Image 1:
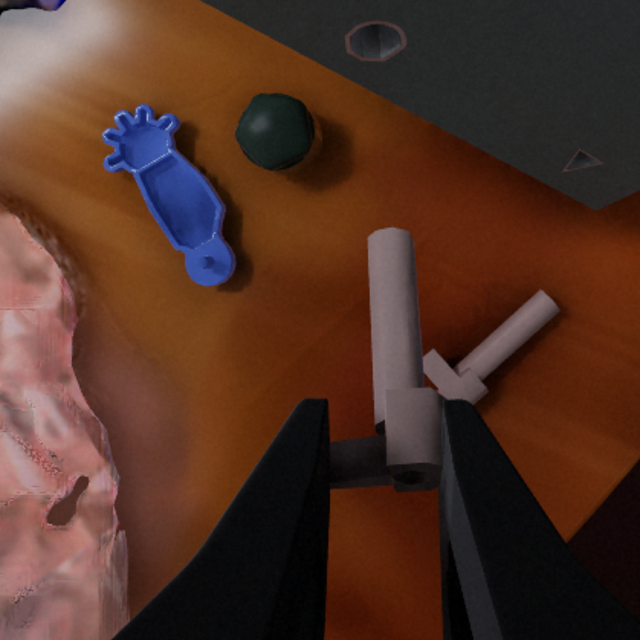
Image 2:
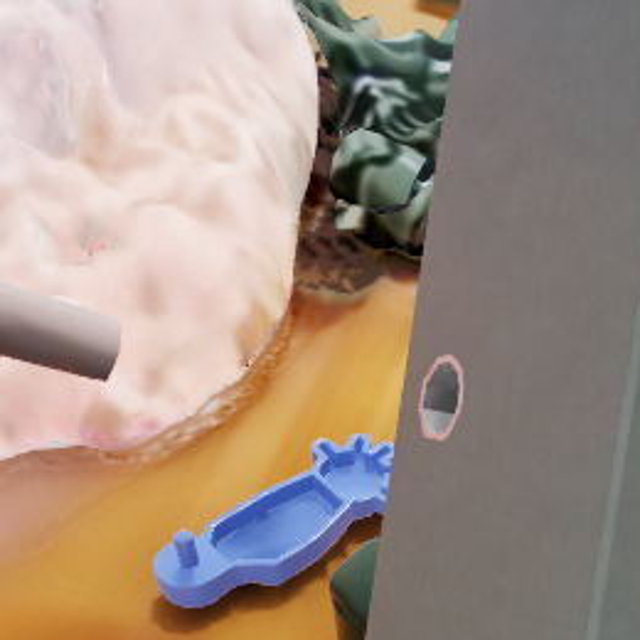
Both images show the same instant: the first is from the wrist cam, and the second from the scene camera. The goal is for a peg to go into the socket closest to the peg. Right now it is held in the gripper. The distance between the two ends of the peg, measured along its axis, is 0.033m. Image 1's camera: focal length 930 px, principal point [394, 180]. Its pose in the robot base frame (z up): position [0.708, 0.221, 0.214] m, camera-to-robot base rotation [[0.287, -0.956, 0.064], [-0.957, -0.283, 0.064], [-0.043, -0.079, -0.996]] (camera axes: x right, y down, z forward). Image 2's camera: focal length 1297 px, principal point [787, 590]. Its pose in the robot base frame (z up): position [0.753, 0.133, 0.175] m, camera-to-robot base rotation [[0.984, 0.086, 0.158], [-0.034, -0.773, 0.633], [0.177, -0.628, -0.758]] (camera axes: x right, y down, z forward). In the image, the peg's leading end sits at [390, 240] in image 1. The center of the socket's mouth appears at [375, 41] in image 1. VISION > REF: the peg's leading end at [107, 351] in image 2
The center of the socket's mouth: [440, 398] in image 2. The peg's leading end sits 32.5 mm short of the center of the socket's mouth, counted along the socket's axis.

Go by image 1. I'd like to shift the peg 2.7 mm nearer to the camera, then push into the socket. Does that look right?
No. Swing the peg's tail end 6° further from the camera, pivoting on its leading end. Then make that move, and push it straight in.
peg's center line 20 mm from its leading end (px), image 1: [397, 377]
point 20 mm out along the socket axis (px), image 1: [383, 152]
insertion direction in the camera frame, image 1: [-0.07, -0.85, 0.52]
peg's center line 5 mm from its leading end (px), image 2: [48, 334]
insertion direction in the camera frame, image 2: [0.72, 0.09, 0.68]
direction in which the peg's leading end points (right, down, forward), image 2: [0.66, 0.17, 0.73]
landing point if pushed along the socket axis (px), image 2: [430, 416]
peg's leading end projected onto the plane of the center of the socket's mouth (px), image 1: [376, 53]

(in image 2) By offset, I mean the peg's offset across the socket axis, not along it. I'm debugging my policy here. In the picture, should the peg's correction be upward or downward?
Upward

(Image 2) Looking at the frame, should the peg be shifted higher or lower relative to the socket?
Higher
